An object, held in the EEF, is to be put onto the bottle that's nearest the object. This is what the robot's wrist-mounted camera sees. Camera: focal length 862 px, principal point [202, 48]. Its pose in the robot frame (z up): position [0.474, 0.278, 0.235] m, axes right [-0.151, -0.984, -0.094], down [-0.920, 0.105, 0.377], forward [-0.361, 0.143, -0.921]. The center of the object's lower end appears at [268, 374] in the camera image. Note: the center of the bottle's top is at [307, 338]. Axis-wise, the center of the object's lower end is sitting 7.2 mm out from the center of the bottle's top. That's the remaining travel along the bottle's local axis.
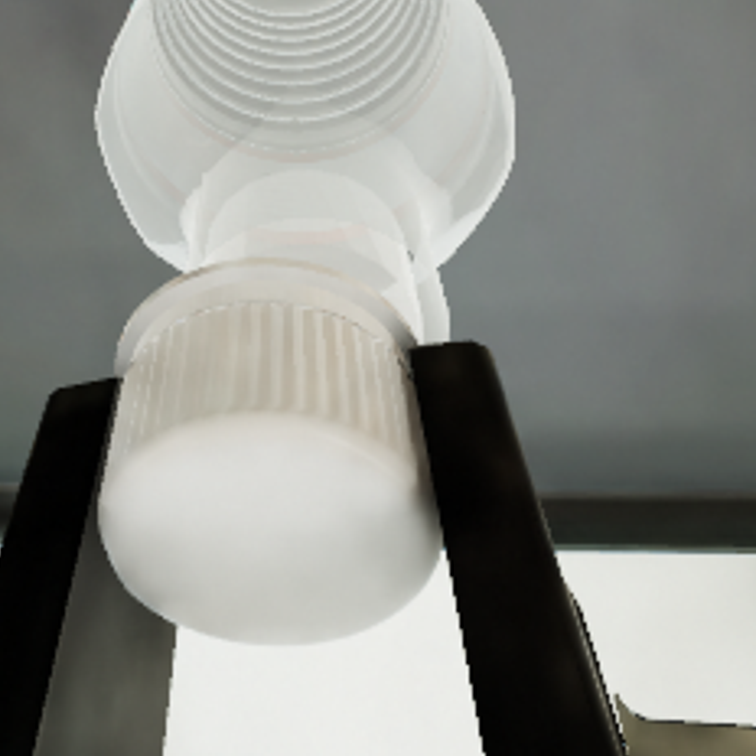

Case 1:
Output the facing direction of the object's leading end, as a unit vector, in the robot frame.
[0.07, 0.01, -1.00]
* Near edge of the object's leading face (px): [266, 253]
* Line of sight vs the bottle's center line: 40.6 degrees
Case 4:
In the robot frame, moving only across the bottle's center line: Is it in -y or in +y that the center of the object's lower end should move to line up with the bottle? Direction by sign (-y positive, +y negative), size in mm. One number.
3.4
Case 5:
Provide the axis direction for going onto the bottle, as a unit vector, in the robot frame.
[0.00, 0.00, -1.00]
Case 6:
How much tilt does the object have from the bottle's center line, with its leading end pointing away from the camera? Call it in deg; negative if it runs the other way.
-3.8
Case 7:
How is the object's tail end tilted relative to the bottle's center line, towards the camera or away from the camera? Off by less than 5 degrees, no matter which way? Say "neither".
neither
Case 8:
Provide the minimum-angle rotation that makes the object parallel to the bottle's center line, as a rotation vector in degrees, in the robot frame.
[-1, 4, 0]
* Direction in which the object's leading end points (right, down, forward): [0.07, -0.44, 0.90]
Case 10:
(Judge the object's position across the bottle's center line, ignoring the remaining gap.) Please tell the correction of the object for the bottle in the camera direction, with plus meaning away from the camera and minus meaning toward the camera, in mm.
+1.9 mm
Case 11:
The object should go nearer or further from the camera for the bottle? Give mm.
Further, 1.9 mm.
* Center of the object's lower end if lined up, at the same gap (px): [308, 393]
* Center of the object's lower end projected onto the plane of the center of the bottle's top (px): [269, 320]
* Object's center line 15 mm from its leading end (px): [267, 532]
